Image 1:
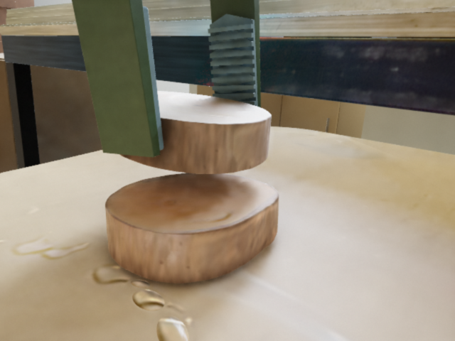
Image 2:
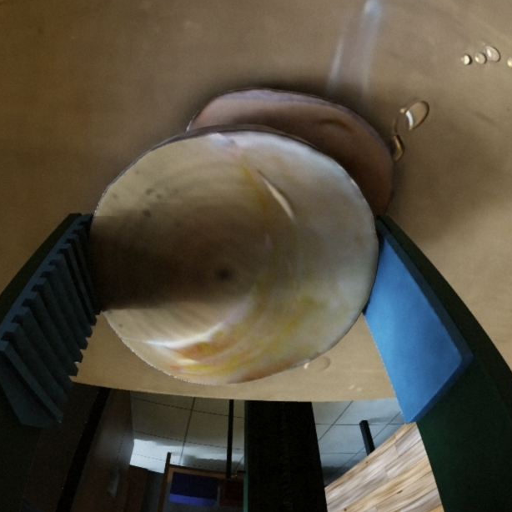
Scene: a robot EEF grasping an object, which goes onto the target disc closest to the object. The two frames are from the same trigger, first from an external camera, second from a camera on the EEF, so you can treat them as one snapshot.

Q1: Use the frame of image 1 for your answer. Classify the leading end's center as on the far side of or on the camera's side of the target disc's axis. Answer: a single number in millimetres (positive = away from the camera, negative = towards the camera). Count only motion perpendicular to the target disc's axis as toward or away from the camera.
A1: 24
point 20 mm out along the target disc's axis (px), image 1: [199, 147]

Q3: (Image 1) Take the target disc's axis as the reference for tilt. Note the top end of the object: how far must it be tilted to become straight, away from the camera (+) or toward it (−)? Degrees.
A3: 2°
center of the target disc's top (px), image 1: [198, 196]
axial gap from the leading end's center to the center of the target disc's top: 15 mm
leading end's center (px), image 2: [233, 250]
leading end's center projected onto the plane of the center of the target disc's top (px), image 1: [187, 177]

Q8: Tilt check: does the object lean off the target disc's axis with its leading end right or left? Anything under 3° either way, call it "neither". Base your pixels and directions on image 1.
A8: left
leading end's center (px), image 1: [188, 145]
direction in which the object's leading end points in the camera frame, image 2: [0.03, -0.42, 0.91]
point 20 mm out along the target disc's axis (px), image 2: [303, 200]
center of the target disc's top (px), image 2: [292, 180]

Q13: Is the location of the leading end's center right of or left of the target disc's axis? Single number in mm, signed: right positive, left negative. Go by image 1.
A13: -5
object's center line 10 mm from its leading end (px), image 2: [231, 266]
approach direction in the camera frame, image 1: [-0.05, 0.96, 0.29]
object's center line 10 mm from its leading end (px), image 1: [189, 124]
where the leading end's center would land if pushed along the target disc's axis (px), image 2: [234, 229]
